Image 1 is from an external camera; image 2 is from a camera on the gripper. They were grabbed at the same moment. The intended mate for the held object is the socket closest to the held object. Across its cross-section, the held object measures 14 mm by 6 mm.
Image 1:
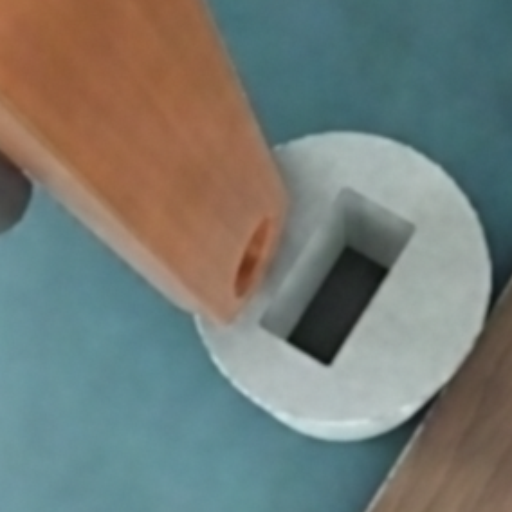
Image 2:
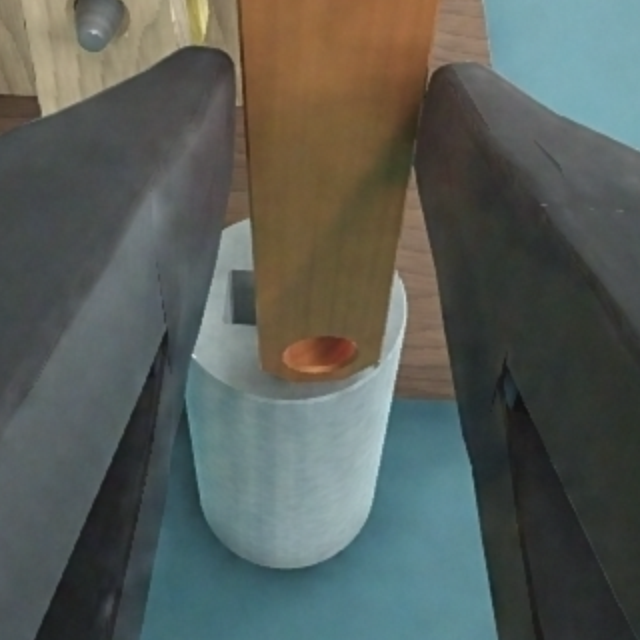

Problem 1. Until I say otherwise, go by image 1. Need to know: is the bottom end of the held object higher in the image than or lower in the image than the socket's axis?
Higher

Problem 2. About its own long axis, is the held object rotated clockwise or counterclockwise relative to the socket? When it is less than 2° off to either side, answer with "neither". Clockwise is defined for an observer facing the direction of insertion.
Counterclockwise

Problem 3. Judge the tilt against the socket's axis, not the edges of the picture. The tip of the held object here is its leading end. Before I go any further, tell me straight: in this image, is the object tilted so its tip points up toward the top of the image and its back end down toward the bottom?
No

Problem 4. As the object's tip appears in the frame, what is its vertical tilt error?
Tip tilted down

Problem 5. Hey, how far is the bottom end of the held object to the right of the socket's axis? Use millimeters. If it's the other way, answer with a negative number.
-9.7

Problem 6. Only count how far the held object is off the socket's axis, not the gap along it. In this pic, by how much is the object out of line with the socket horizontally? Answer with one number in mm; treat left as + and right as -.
+9.7 mm

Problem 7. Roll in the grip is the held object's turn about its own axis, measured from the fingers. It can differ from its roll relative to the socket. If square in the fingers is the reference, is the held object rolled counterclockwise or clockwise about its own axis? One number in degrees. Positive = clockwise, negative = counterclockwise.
-7

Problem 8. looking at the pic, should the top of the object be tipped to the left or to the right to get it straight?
right
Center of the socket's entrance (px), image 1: [336, 276]
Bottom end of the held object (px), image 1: [238, 261]
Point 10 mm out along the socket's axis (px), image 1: [335, 257]
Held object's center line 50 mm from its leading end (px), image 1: [95, 58]
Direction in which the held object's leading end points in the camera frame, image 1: [0.25, 0.13, 0.96]
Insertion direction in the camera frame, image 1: [0.19, 0.08, 0.98]
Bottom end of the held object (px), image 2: [317, 360]
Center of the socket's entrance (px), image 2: [290, 299]
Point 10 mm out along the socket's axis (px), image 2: [291, 250]
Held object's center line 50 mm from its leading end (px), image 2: [332, 59]
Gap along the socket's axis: 0.5 mm
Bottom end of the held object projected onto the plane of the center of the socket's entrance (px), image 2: [317, 362]
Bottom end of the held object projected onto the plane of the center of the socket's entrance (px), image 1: [239, 262]
